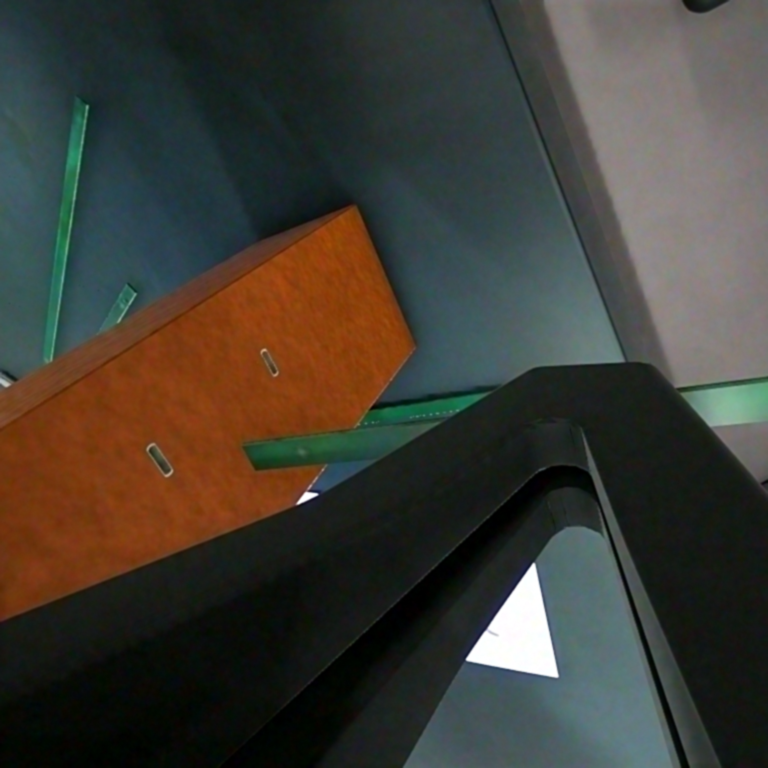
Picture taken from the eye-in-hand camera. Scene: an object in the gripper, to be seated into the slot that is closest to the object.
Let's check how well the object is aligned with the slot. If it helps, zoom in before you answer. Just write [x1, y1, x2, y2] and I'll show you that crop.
[60, 330, 410, 680]
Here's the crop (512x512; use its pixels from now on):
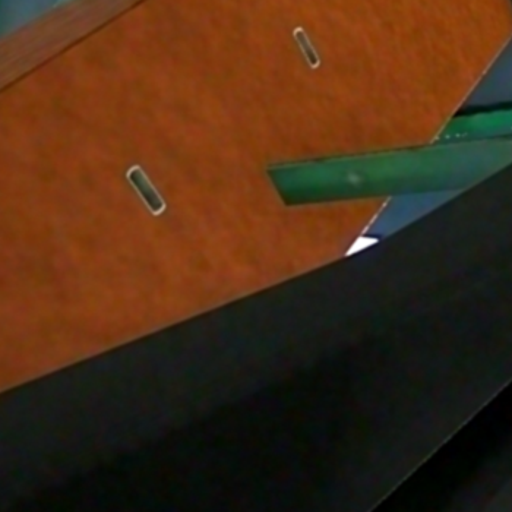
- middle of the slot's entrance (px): (146, 190)
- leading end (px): (277, 185)
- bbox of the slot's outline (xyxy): [127, 166, 164, 213]
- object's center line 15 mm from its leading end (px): (405, 171)
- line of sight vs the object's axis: 52°
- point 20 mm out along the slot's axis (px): (261, 180)
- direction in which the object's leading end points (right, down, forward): [-0.90, 0.14, 0.40]
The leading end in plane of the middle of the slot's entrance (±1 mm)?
no
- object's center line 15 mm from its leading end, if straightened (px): (390, 176)
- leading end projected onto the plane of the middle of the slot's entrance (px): (145, 196)
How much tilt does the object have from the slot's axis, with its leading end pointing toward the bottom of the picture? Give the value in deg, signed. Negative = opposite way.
1
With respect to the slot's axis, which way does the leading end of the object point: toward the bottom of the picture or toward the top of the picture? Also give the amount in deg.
1° down
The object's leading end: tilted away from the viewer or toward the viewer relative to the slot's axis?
toward
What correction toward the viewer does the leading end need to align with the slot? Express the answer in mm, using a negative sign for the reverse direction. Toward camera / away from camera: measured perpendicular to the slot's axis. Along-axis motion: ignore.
0
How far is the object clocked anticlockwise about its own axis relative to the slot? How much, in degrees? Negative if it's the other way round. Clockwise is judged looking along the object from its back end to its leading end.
1
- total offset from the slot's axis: 1 mm
